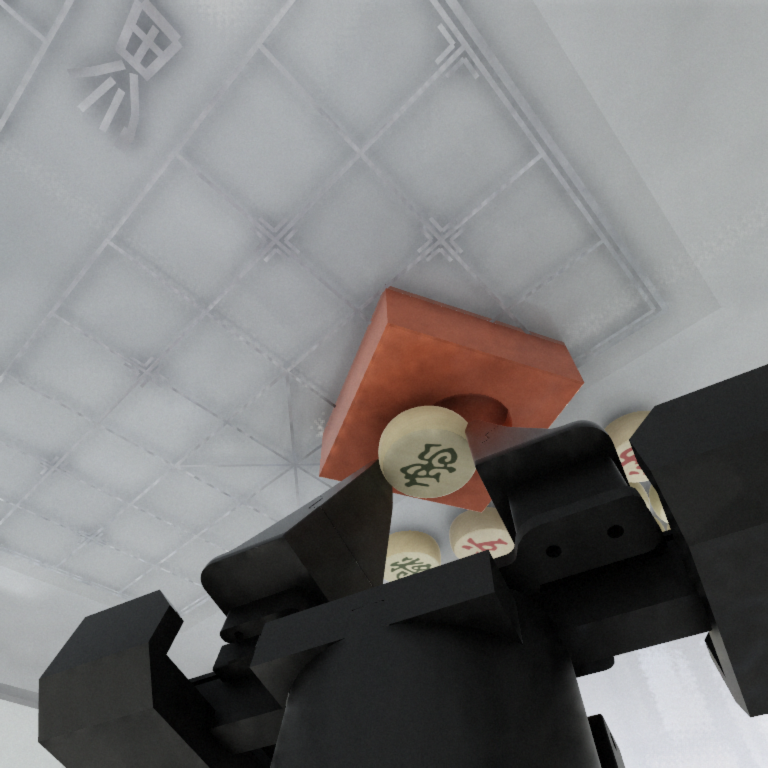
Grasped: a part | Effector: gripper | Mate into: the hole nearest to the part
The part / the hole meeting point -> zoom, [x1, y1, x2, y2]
[290, 270, 560, 540]
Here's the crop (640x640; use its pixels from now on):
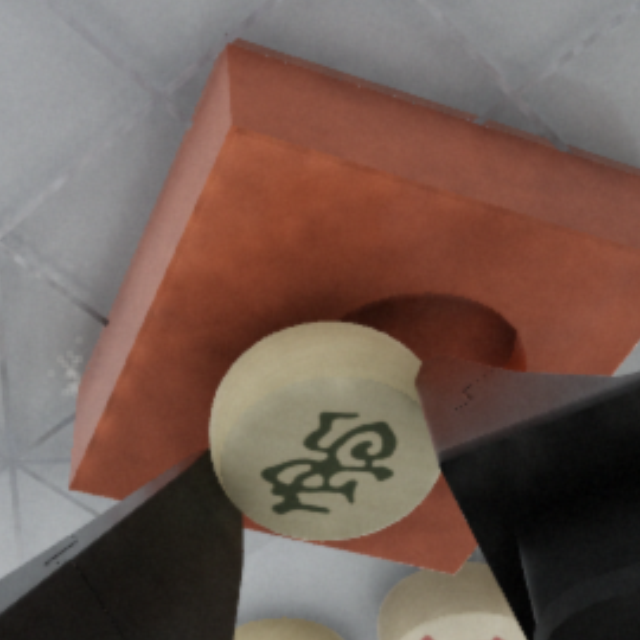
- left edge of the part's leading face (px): [215, 422]
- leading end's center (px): [323, 405]
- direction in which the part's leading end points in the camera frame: [-0.02, -0.56, 0.83]
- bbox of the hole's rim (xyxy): [299, 292, 526, 455]
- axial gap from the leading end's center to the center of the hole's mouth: 6 mm
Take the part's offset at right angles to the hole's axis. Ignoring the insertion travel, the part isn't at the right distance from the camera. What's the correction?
Move it farther from the camera.
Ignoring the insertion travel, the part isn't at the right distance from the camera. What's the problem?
It's too close to the camera.
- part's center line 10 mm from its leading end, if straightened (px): [329, 452]
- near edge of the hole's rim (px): [401, 294]
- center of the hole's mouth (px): [412, 379]
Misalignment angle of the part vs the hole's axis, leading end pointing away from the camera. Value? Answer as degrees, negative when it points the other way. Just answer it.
+5
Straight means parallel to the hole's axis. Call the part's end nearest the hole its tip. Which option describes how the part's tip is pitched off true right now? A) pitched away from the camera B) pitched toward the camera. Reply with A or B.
A
